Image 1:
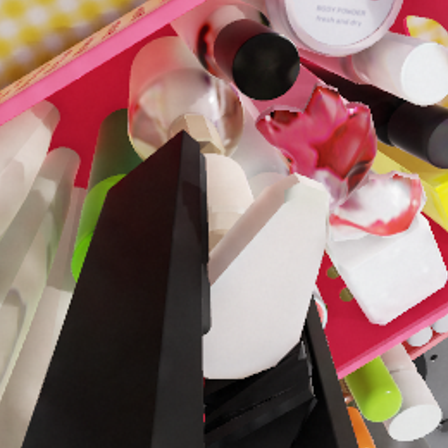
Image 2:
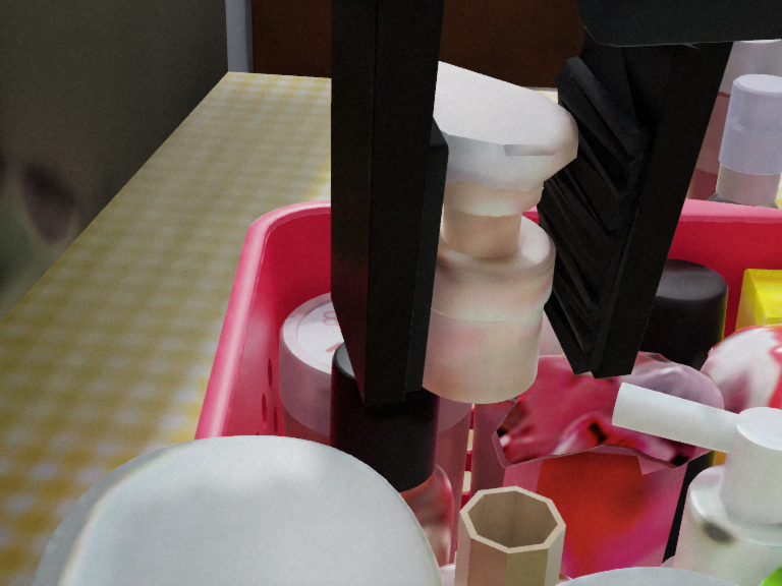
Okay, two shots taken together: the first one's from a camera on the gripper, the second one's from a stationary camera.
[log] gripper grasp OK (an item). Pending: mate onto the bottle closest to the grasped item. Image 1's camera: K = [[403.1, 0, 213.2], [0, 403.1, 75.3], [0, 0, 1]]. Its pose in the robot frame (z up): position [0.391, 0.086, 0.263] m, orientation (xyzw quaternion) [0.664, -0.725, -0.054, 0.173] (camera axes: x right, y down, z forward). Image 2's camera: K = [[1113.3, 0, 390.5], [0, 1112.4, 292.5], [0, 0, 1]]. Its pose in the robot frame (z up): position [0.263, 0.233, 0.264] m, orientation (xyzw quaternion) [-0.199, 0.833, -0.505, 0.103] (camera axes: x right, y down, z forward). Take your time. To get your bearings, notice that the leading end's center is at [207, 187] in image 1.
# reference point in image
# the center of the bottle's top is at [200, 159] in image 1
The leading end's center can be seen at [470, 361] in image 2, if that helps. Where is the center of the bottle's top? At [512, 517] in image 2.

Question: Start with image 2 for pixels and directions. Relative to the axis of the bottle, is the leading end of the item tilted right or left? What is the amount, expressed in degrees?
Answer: left, 3 degrees
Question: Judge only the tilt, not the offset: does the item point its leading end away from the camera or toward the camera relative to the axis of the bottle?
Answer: away
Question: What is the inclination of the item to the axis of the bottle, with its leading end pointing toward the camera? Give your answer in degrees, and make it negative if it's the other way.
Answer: -5
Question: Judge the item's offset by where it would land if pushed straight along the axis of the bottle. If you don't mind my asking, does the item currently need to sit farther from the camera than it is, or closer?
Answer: closer
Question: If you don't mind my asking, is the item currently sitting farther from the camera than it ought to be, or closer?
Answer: farther
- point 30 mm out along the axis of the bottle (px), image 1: [215, 207]
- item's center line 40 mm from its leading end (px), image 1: [228, 310]
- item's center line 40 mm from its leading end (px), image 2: [496, 158]
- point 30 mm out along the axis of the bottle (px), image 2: [525, 384]
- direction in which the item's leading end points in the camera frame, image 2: [-0.06, 0.84, 0.54]
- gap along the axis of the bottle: 33.1 mm
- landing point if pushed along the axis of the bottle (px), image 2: [459, 509]
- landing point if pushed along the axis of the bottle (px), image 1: [192, 137]
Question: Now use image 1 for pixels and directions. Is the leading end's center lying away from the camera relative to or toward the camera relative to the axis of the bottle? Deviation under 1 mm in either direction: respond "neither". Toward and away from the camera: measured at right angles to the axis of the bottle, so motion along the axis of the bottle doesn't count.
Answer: toward
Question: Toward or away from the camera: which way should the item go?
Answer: Away from the camera
